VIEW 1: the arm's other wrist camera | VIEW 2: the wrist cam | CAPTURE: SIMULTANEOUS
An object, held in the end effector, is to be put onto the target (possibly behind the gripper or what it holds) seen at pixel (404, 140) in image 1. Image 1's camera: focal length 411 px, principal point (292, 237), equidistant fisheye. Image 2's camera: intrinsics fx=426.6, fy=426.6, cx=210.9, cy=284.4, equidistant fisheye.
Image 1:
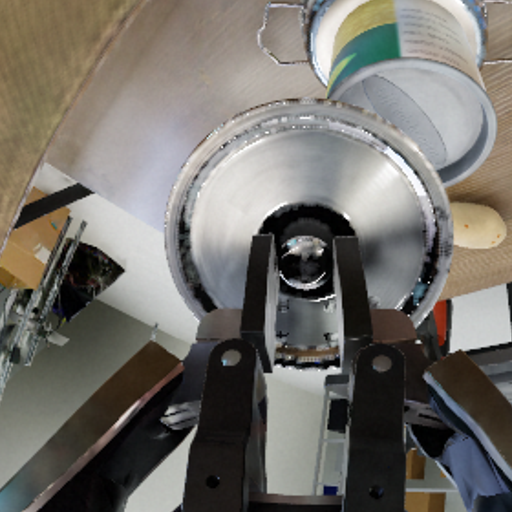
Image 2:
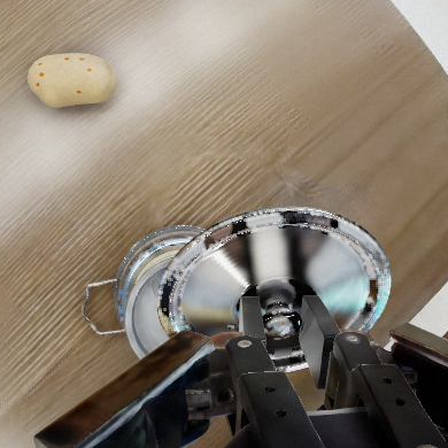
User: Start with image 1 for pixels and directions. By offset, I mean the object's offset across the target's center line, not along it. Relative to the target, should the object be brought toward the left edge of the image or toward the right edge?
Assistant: It should be brought toward the right edge.
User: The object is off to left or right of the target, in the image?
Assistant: Left
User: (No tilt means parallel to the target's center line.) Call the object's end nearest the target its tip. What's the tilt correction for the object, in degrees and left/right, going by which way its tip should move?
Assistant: 5° right
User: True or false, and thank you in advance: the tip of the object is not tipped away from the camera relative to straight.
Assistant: False
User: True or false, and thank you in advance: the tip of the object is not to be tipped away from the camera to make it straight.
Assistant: True
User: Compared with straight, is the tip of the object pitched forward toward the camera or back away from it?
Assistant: The tip is pitched back away from the camera.
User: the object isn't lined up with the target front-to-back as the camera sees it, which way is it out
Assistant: back, away from the camera
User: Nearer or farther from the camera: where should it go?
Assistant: nearer
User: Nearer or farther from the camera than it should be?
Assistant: farther
